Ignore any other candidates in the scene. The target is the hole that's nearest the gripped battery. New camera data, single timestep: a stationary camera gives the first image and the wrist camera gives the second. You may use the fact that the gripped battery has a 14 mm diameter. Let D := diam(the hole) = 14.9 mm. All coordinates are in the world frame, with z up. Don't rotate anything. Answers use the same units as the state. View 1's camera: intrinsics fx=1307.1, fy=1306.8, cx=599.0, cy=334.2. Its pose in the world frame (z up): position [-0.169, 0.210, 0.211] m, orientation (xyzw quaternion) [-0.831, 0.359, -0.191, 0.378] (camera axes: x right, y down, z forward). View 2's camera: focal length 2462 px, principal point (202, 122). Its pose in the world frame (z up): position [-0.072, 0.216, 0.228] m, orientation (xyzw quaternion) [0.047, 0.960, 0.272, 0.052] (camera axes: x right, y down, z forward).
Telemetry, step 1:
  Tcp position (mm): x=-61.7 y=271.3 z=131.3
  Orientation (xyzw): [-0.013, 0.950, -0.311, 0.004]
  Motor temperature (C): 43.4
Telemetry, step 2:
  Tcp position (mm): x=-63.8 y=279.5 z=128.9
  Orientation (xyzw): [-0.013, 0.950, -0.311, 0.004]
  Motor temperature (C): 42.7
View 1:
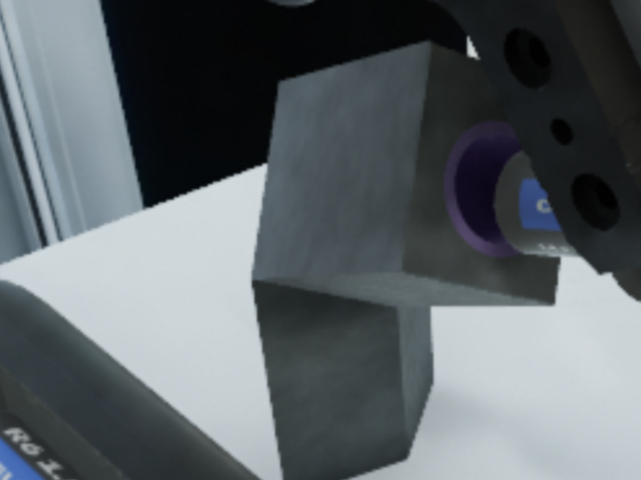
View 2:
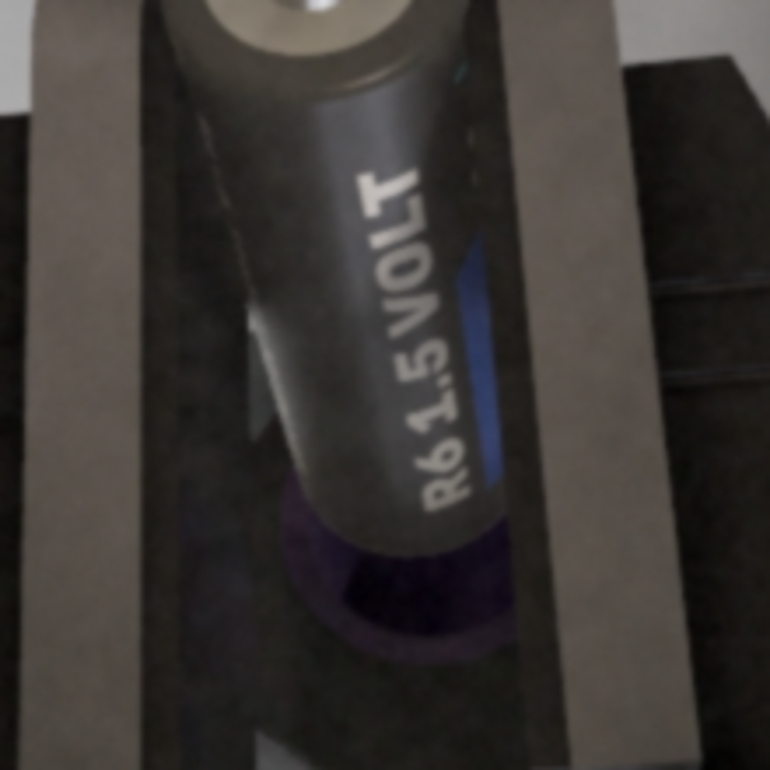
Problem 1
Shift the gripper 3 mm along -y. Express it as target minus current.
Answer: x=0.0 y=-3.0 z=0.0
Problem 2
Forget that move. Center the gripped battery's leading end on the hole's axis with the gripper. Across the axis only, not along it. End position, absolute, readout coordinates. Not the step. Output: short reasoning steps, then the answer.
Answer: Now at x=-63.8 y=279.5 z=128.9
Move by x=-0.6 y=1.2 z=2.0
x: -63.8 - 0.6 = -64.4
y: 279.5 + 1.2 = 280.7
z: 128.9 + 2.0 = 130.9
Final answer: x=-64.4 y=280.7 z=130.9
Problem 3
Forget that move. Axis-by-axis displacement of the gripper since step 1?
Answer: x=-2.1 y=8.2 z=-2.4
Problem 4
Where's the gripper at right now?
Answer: x=-63.8 y=279.5 z=128.9
